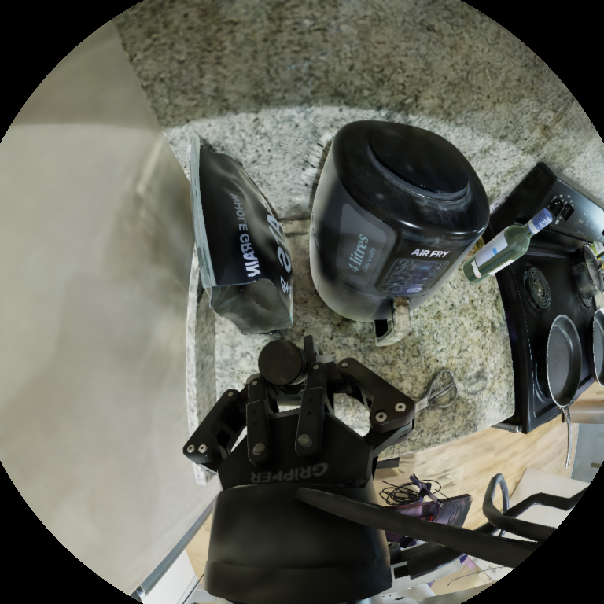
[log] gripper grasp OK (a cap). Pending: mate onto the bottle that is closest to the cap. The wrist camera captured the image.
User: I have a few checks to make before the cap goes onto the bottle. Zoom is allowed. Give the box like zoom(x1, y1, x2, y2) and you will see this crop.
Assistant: zoom(250, 320, 350, 420)
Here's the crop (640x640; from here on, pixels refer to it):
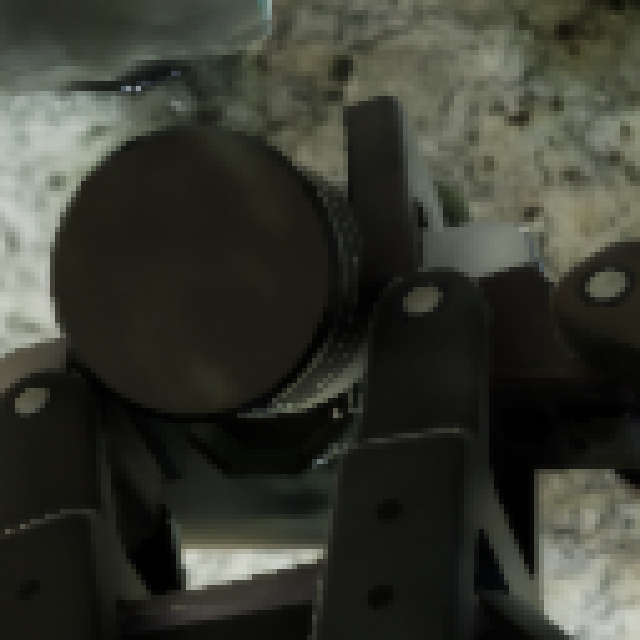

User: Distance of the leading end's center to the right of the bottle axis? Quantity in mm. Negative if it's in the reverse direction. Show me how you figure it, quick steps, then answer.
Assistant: Leading end at (271, 289), bottle at (259, 387)
Gap along the axis ≈ 15.8 mm
Pushed straight on, it lands at (277, 291)
Its miss has a component of 18.2 px right
Scale that way ≈ 7.54 px/mm
Offset = 18.2 / 7.54 = 2.4 mm
Answer: 2.4

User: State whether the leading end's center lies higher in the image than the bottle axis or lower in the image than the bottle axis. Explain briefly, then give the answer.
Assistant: Leading end at (271, 289), bottle at (259, 387)
Gap along the axis ≈ 15.8 mm
Pushed straight on, it lands at (277, 291)
Its miss has a component of 96.4 px toward the top of the picture
Scale that way ≈ 7.44 px/mm
Offset = 96.4 / 7.44 = 13.0 mm
Answer: Higher

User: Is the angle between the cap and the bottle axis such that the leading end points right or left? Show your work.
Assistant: Leading end at (271, 289)
30 mm back along its center line: (203, 274)
If it were straight, that would be at (255, 284)
The difference has a component of 51.9 px left
At about 9.66 px/mm, that's 51.9 / 9.66 = 5.4 mm
Its tail end leans asin(5.4 / 30) = 10° that way, so its leading end points right
Answer: Right

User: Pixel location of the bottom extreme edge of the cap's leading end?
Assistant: (269, 413)

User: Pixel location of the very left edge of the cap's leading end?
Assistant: (151, 288)

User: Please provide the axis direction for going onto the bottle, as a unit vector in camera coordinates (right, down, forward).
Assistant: [0.01, 0.28, 0.96]

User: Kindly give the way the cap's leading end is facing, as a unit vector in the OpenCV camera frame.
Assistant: [0.19, 0.31, 0.93]
